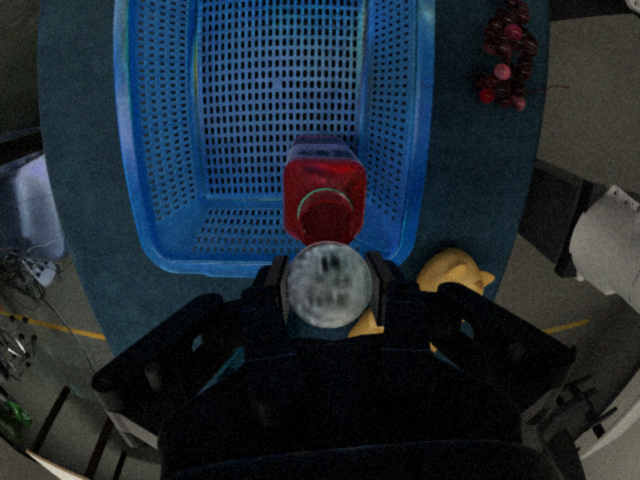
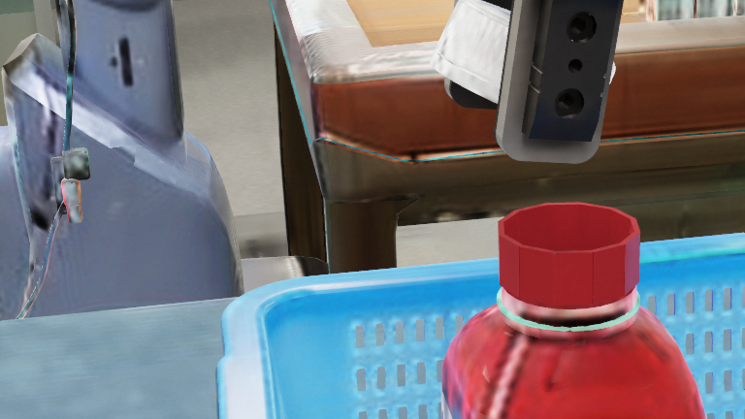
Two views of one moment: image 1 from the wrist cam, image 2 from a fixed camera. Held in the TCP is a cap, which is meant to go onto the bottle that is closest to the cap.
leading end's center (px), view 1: [327, 281]
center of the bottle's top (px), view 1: [327, 227]
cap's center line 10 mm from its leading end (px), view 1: [328, 284]
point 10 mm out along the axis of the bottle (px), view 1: [328, 235]
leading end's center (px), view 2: [509, 96]
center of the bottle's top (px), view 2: [568, 226]
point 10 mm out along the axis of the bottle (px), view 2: [568, 187]
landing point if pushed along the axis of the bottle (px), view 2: [510, 230]
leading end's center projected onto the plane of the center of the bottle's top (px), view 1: [324, 248]

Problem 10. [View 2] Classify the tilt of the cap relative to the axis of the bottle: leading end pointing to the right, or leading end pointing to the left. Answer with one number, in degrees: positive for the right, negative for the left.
-24.6

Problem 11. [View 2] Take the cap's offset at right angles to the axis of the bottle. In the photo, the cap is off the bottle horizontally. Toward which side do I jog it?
The right side

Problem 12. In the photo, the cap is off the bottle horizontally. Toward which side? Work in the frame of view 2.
The left side

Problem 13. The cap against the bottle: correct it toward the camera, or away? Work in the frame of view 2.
away

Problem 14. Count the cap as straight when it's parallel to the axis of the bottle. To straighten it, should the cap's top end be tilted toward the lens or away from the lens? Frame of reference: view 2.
Toward the lens, 8.2 degrees.

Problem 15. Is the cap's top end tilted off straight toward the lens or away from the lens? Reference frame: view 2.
Away from the lens, 8.2 degrees.
